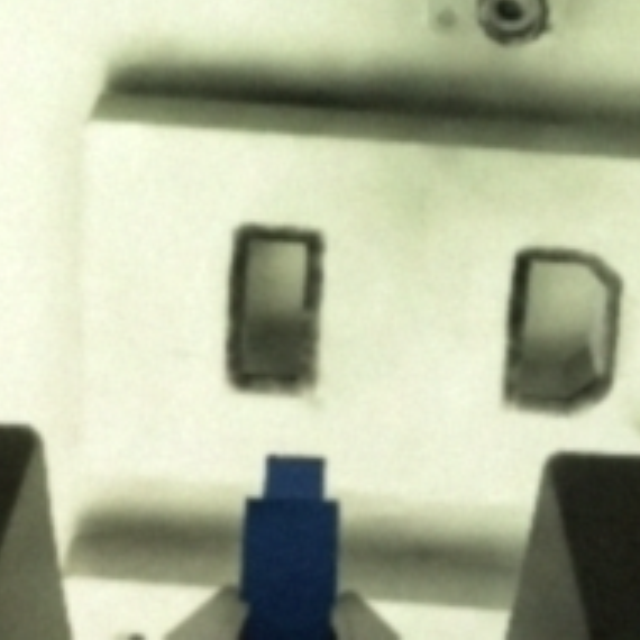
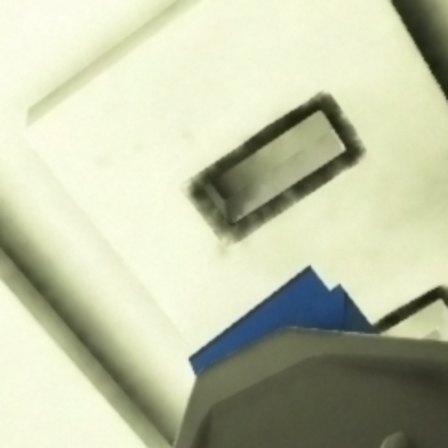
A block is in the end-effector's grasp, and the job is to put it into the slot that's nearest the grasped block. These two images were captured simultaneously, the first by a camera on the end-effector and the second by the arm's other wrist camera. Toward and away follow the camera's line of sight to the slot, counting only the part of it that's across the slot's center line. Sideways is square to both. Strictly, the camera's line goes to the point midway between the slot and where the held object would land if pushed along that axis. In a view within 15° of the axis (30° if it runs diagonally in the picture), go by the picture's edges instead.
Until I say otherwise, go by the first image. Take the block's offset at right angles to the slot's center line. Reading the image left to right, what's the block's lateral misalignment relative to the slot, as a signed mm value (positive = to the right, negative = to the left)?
+4.7 mm

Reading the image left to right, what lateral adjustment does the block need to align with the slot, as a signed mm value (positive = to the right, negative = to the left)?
-4.7 mm

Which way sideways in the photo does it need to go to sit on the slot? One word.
left

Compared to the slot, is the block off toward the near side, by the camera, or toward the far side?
Toward the far side, 9.4 mm.

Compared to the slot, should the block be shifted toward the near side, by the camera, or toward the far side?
Toward the near side, 9.4 mm.

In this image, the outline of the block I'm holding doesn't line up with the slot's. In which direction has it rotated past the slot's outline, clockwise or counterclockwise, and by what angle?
Counterclockwise, 3°.

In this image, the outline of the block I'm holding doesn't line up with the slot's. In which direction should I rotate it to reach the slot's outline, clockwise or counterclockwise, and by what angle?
Clockwise, 3°.

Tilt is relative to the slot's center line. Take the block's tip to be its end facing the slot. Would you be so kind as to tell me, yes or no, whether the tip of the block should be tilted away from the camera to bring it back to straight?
No

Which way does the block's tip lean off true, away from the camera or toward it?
Away
